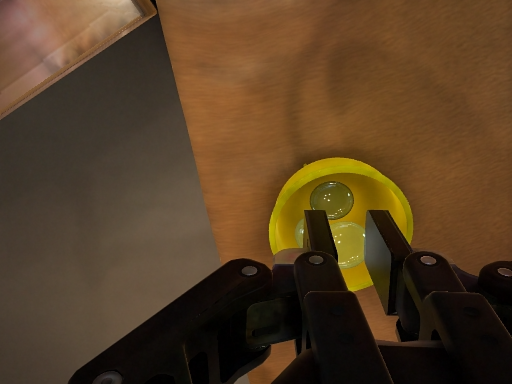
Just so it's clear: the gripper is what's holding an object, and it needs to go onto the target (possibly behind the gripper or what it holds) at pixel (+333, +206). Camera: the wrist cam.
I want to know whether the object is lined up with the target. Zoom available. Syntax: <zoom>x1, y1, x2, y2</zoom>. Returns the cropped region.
<zoom>290, 140, 420, 270</zoom>
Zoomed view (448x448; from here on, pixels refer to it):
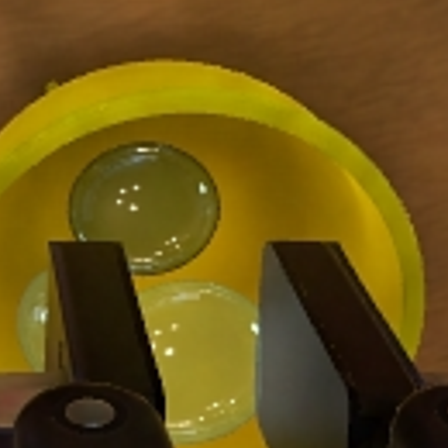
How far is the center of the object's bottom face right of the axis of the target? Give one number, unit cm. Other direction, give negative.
-0.06
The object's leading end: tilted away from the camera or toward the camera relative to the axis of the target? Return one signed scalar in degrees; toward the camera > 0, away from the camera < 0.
2
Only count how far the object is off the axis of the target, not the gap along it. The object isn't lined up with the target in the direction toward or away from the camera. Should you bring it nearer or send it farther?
Farther
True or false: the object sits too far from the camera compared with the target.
False
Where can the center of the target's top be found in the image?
[149, 229]
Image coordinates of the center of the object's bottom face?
[180, 350]
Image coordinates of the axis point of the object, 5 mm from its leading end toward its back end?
[187, 375]
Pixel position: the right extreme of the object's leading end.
[268, 326]
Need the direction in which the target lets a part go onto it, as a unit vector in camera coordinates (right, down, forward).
[0.02, -0.40, 0.92]
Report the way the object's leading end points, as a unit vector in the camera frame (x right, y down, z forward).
[0.01, -0.44, 0.90]
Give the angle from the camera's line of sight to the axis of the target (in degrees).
26
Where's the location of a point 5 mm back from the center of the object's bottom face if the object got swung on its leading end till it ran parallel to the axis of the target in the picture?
[187, 373]
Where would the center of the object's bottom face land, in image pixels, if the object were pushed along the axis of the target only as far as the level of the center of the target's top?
[140, 217]
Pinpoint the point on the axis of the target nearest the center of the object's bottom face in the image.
[190, 364]
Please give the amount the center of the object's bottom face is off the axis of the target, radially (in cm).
0.21
